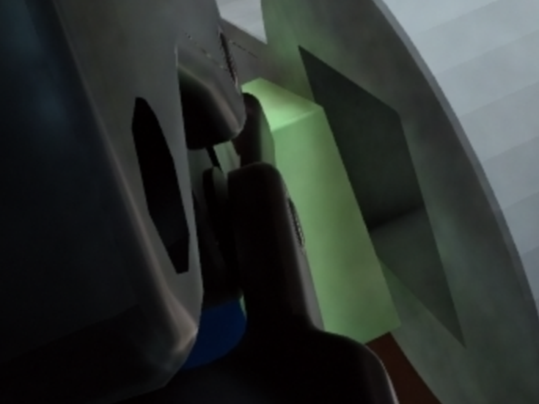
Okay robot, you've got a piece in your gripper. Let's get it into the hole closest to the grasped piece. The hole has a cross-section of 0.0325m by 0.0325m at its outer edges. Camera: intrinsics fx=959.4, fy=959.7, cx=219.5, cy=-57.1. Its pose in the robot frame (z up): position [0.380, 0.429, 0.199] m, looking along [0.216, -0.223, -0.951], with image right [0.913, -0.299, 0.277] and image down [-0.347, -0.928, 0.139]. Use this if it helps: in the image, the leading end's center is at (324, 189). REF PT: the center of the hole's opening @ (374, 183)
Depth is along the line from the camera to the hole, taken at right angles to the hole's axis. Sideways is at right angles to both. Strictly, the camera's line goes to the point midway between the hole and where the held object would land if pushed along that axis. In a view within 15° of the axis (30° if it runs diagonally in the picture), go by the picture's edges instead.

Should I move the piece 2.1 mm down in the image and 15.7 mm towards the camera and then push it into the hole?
No. Roll the piece 10 degrees clockwise, as seen from its rear end. Then make that move, and guide it straight in.
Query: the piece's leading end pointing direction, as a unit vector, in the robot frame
[1.00, 0.00, 0.01]
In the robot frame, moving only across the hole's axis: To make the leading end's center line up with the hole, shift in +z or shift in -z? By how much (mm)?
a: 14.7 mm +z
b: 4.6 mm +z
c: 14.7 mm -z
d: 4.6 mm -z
a
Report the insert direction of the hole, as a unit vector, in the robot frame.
[1.00, 0.00, 0.00]
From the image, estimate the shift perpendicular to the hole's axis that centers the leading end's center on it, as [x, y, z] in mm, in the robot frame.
[0.0, 6.0, 14.7]
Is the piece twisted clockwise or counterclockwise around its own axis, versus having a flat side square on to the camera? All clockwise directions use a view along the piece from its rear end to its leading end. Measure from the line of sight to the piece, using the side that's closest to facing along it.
Clockwise
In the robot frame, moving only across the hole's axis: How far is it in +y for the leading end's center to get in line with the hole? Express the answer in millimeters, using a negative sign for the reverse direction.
6.0
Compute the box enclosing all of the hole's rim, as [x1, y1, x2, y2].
[297, 43, 467, 350]
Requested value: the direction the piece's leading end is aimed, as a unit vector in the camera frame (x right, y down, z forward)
[0.91, -0.35, 0.21]
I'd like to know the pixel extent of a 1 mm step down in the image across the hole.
7.8
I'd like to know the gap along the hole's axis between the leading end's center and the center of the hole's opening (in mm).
3.1 mm
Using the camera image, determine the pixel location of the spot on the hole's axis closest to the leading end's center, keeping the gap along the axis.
(354, 192)
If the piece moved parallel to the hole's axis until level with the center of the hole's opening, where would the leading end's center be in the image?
(342, 180)
